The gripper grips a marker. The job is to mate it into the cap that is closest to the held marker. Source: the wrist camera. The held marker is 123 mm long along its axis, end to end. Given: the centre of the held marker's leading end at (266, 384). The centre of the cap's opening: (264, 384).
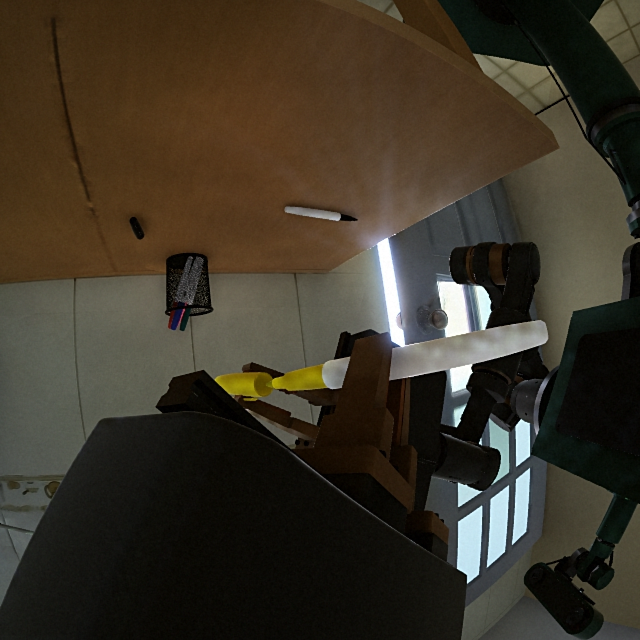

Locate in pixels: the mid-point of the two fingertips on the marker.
(384, 358)

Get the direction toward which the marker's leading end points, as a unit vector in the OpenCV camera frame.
[-0.83, 0.23, 0.52]

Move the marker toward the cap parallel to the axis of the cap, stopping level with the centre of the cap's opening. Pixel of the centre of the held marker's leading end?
(249, 384)

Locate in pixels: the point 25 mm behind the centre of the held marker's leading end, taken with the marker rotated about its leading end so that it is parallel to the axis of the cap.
(299, 385)

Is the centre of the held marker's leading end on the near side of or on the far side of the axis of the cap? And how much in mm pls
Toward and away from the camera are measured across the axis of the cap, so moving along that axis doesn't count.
8.9 mm to the near side

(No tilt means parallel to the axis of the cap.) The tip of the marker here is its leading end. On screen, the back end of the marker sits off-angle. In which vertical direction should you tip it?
Down

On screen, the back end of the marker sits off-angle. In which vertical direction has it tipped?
Up

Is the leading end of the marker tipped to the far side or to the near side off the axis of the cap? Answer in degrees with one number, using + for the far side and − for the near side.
-13

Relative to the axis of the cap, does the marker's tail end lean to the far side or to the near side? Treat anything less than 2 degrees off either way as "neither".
far side
